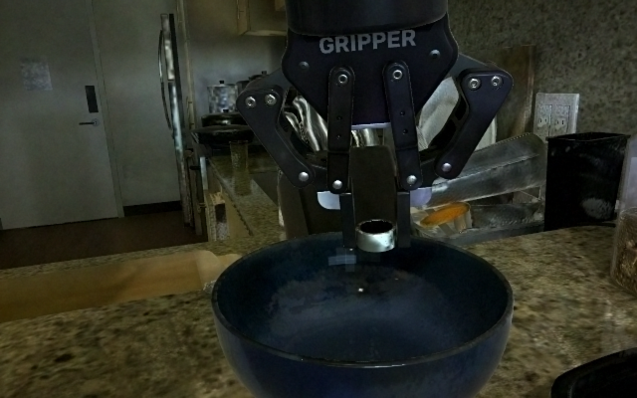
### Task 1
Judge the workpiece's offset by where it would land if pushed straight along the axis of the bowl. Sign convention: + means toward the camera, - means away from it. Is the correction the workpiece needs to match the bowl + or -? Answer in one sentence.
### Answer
The correction is -.

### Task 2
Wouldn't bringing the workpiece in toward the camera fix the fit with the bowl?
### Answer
No

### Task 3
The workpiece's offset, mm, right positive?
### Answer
11.6 mm

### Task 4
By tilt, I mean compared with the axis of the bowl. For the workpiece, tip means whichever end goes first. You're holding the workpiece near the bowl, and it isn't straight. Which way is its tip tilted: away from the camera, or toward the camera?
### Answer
away
